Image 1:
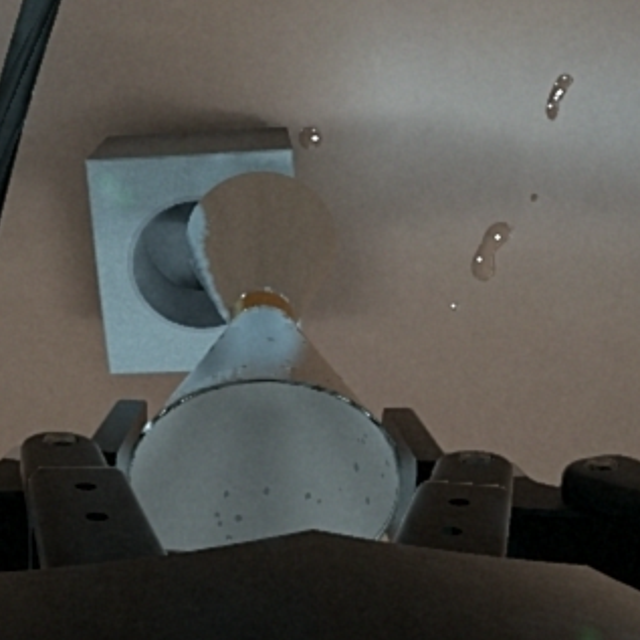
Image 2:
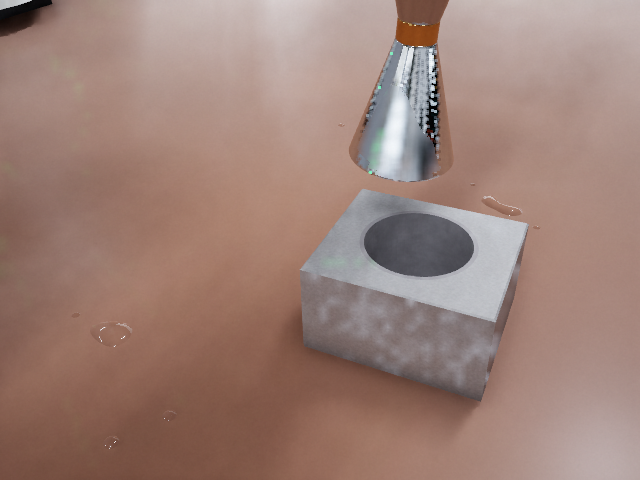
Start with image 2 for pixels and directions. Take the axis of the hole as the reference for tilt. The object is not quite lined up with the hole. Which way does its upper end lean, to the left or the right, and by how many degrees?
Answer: To the right, 4°
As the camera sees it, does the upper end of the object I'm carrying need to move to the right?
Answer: No
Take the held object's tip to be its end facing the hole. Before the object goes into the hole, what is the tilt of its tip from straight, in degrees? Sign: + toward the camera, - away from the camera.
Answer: -2°
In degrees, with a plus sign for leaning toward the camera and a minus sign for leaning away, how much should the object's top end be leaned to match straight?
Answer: -2°
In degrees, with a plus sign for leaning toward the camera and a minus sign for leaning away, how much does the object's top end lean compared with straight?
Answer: +2°
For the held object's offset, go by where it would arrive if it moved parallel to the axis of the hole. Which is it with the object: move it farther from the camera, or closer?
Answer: Move it closer to the camera, 24.5 mm.
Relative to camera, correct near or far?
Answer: Near
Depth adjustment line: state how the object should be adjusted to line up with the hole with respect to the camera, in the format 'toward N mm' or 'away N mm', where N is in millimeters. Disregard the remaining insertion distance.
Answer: toward 24.5 mm
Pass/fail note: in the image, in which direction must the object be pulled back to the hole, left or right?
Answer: Right
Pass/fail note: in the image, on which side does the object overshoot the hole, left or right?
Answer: Left
